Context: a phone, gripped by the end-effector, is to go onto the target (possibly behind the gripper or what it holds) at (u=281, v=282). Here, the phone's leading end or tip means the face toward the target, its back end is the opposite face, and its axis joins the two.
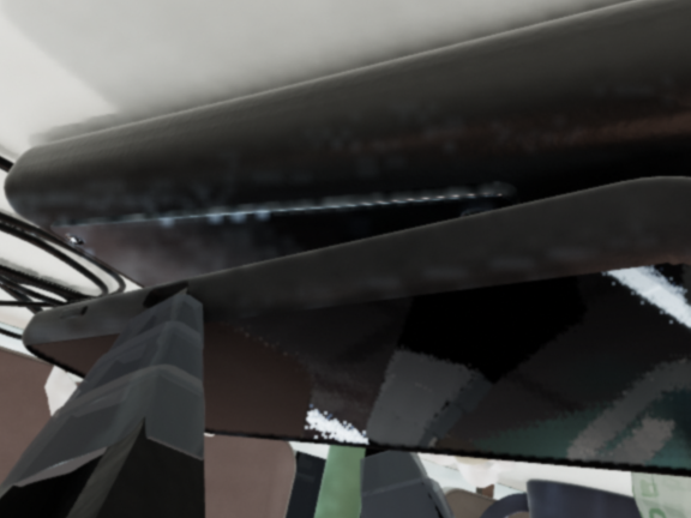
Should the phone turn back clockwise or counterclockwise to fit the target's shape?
clockwise

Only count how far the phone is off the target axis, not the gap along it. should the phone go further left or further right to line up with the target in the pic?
further left

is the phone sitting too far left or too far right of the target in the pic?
too far right

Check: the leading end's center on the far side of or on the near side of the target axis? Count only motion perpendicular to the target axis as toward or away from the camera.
Far side

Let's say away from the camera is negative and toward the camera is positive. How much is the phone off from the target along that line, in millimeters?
-2.6 mm

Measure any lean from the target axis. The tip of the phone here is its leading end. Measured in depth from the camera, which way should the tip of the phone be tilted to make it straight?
Toward the camera

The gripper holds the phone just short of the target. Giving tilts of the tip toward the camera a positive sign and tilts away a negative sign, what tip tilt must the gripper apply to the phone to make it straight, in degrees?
+7.8°
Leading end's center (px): (314, 353)
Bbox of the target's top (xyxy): [43, 190, 552, 345]
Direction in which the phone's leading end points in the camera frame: [0.23, -0.79, 0.57]
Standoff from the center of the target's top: 15.0 mm
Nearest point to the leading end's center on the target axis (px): (264, 337)
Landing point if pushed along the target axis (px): (328, 298)
